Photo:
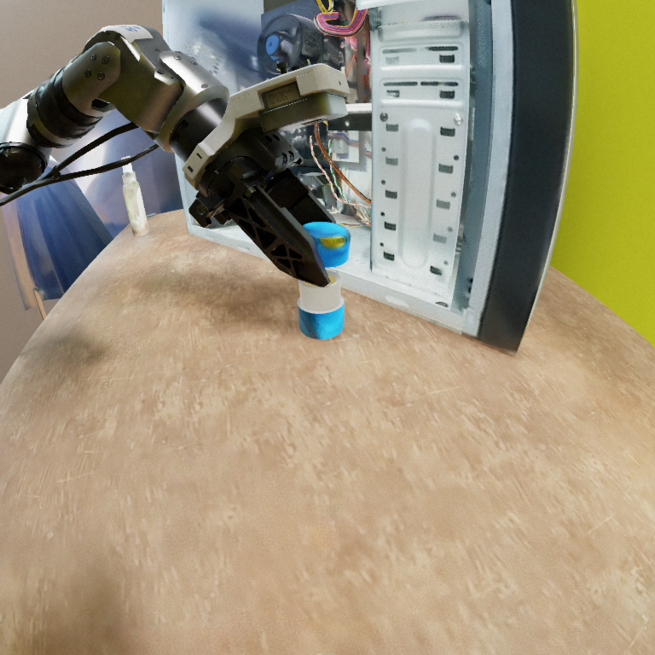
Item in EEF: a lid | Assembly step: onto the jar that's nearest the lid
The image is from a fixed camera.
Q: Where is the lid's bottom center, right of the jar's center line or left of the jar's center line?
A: right
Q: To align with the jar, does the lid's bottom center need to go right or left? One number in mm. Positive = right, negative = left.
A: -3
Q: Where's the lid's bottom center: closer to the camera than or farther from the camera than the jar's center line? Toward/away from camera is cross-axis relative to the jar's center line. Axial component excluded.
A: farther
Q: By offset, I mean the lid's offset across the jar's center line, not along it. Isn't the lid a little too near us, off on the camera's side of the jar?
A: No
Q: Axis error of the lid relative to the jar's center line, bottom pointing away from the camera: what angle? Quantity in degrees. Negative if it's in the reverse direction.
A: +2
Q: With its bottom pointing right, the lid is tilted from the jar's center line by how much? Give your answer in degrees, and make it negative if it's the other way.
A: -7
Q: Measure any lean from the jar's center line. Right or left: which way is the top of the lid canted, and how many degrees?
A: Right, 7 degrees
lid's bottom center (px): (322, 256)
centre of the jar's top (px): (319, 278)
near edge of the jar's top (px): (319, 288)
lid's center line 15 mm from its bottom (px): (324, 235)
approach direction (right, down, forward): [0.03, 0.81, 0.58]
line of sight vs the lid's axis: 65°
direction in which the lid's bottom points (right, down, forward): [-0.09, 0.79, 0.61]
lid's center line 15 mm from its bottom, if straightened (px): (322, 234)
